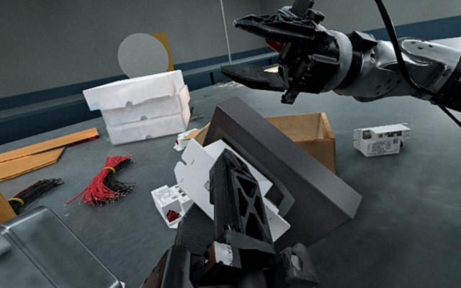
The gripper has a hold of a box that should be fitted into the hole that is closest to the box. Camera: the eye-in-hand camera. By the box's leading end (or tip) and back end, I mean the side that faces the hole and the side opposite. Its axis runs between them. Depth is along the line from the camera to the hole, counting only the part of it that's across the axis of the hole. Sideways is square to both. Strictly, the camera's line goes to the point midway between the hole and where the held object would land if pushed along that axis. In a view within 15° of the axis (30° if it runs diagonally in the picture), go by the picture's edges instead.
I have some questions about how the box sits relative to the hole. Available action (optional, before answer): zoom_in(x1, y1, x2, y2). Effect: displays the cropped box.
zoom_in(140, 108, 320, 288)
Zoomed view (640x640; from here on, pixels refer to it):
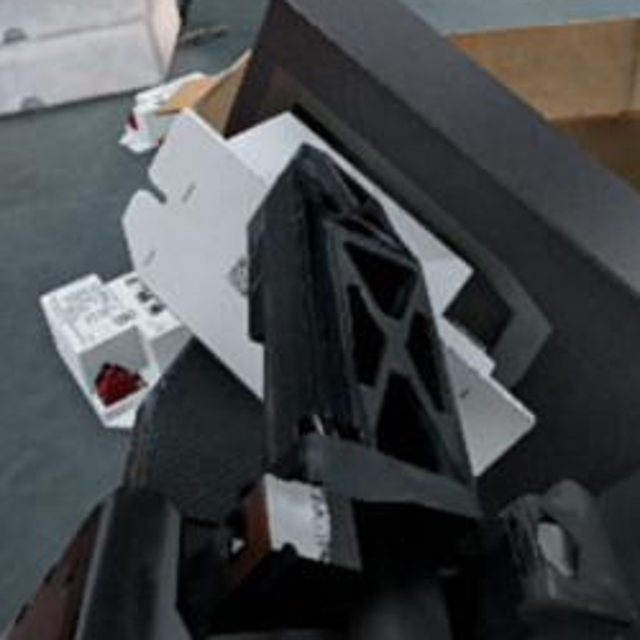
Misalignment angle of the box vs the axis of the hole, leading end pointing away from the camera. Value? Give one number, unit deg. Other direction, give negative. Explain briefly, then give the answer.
Leading end at [352, 269]
10 mm back along its center line: [332, 289]
If it were straight, that would be at [324, 294]
The difference has a component of 8.1 px toward the camera
At about 2.87 px/mm, that's 8.1 / 2.87 = 2.8 mm
Its back end leans asin(2.8 / 10) = 16° that way, so its leading end points away from the camera
Answer: 16
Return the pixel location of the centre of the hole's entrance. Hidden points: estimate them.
[370, 256]
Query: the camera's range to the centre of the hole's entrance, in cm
18.1 cm
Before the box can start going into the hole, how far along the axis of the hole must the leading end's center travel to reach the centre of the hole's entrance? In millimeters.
6.8 mm
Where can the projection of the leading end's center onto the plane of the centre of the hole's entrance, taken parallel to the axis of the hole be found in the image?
[371, 254]
